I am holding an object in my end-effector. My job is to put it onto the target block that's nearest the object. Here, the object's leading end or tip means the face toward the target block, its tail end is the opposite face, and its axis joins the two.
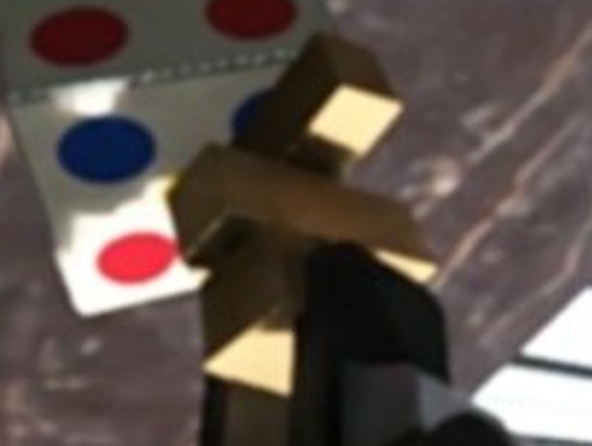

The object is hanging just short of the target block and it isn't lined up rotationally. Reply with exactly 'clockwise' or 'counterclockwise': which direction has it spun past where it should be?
clockwise
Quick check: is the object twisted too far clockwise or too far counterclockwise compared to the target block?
clockwise
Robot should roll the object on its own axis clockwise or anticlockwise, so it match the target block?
anticlockwise
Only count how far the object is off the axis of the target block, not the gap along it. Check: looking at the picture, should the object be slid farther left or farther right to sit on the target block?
Farther right
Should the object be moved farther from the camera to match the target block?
No
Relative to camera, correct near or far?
Near
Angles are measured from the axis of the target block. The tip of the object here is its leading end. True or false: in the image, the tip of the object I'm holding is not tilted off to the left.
True
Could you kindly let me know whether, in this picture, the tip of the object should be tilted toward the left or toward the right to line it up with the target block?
The tip should be tilted toward the left.
